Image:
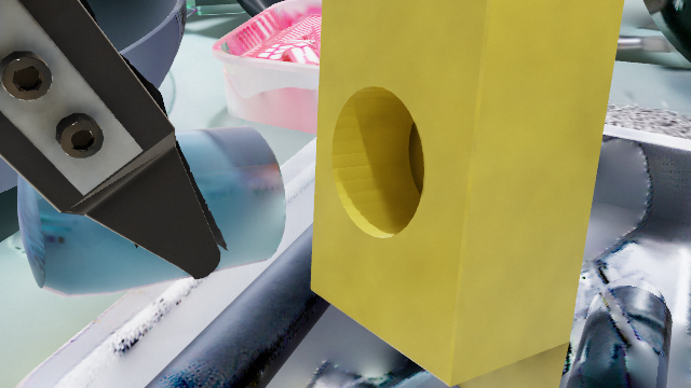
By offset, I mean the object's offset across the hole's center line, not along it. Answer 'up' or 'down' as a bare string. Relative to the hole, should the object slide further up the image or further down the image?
up

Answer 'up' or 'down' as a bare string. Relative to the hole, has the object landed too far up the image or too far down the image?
down

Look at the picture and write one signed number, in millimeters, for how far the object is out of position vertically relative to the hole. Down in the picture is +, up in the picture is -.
+3.9 mm

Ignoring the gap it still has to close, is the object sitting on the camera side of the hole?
No

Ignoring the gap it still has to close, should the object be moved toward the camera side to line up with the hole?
Yes
